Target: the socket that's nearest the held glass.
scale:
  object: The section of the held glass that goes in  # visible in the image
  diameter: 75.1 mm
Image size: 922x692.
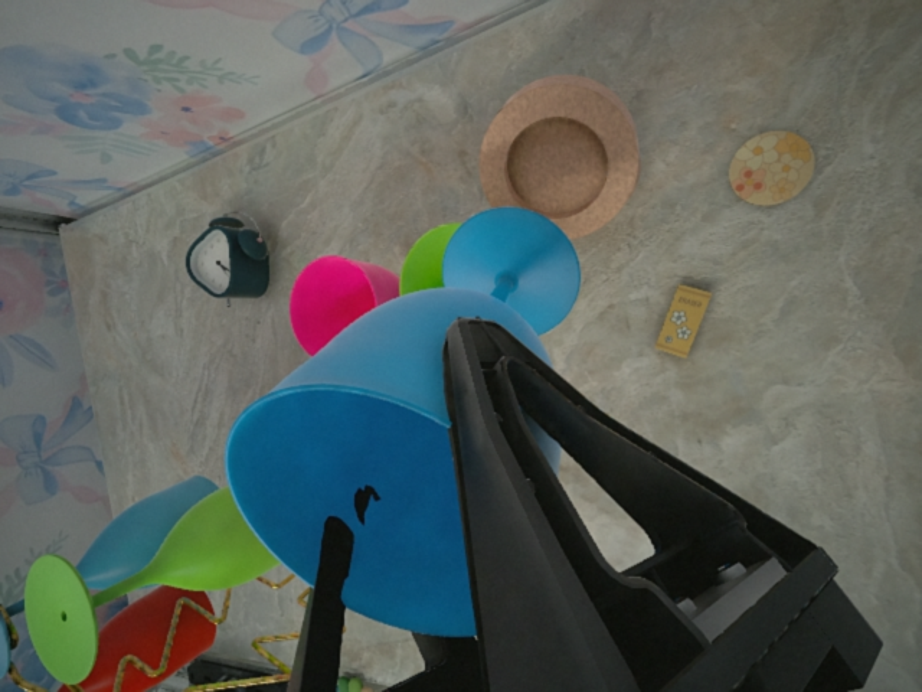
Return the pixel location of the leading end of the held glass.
[509, 277]
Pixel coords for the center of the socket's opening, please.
[554, 171]
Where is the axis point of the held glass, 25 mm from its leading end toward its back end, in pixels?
[499, 295]
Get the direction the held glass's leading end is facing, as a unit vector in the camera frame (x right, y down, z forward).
[0.28, -0.48, 0.83]
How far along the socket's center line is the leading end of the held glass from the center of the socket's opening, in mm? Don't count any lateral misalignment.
Unclear from this far: roughly 142 to 182 mm. A closer look would settle it.
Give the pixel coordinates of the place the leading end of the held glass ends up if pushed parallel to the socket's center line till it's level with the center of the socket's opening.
[546, 167]
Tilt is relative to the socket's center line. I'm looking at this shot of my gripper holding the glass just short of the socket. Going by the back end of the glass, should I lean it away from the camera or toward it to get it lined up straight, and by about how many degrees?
Away from the camera, 13°
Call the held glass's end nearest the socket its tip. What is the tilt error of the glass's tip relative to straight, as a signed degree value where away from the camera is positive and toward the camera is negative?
+13°
